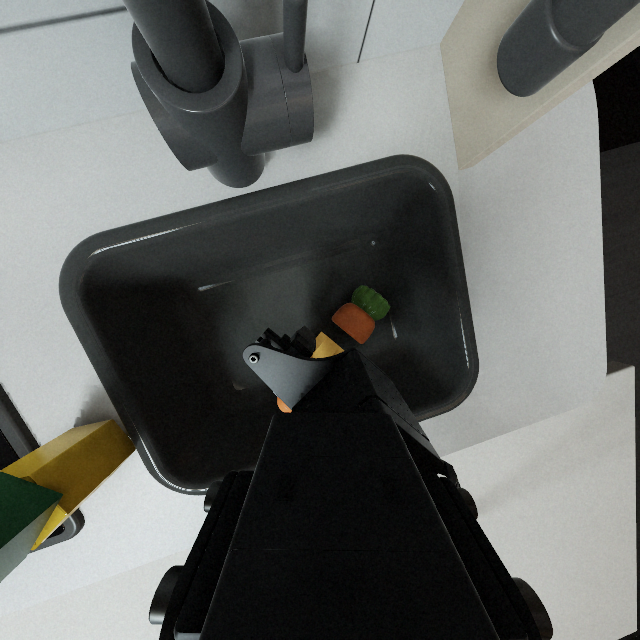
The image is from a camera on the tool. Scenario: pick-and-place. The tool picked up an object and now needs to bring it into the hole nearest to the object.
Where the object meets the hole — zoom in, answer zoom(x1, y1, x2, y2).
zoom(270, 290, 420, 440)
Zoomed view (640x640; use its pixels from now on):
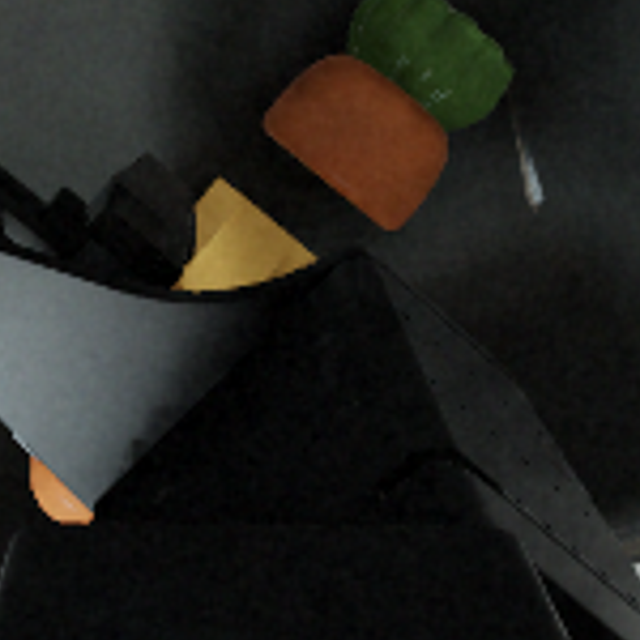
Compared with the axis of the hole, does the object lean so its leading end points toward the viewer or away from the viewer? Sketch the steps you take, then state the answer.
Leading end at (281, 228)
50 mm back along its center line: (112, 435)
If it were straight, that would be at (117, 429)
The difference has a component of 9.1 px toward the viewer
At about 2.1 px/mm, that's 9.1 / 2.1 = 4.3 mm
Its rear end leans asin(4.3 / 50) = 5° that way, so its leading end points away from the viewer
So: away
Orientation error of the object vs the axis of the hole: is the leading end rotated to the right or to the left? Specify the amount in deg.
0°
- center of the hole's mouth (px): (324, 179)
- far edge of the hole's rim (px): (324, 179)
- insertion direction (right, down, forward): [0.63, -0.78, -0.04]
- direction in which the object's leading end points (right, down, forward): [0.64, -0.77, 0.05]
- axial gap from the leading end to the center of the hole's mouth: 12.4 mm
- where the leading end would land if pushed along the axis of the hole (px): (322, 178)
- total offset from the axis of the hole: 15.9 mm
